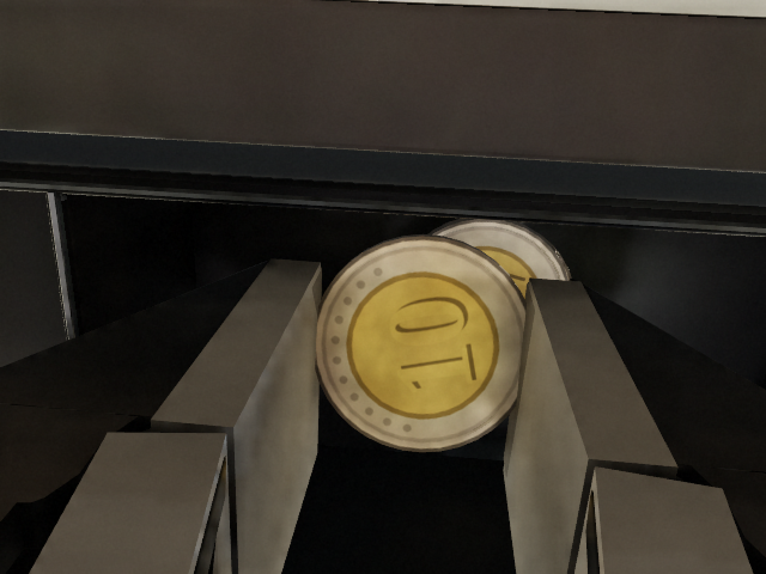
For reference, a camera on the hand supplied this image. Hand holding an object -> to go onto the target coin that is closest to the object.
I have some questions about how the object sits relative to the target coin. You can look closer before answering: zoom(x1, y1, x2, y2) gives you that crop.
zoom(150, 10, 610, 470)
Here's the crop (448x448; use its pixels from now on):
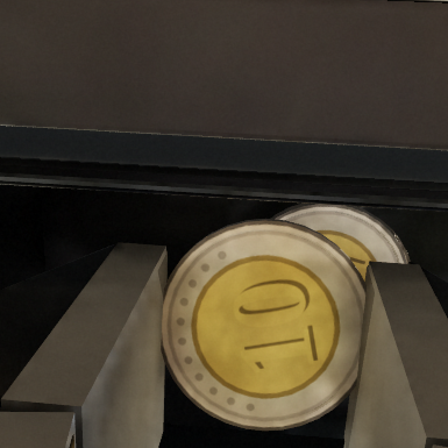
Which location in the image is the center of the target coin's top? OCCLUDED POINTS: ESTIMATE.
(322, 285)
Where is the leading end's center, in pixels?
(265, 324)
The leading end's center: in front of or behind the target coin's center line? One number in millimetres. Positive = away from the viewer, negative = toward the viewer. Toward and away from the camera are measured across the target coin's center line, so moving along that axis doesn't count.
-4
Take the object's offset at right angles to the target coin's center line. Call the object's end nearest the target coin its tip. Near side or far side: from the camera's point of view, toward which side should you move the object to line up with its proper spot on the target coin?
Far side
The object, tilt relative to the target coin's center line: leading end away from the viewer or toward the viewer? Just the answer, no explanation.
away
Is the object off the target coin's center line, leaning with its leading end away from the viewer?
yes
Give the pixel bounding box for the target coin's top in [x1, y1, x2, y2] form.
[239, 204, 408, 359]
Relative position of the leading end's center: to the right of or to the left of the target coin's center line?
left
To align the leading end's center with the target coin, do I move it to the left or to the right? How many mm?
right, 8 mm
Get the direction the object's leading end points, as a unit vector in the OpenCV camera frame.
[0.07, -0.18, 0.98]
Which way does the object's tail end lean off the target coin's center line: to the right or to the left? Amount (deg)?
right, 1°
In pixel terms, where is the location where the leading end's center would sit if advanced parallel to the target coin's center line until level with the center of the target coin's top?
(270, 261)
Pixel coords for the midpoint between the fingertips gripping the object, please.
(259, 354)
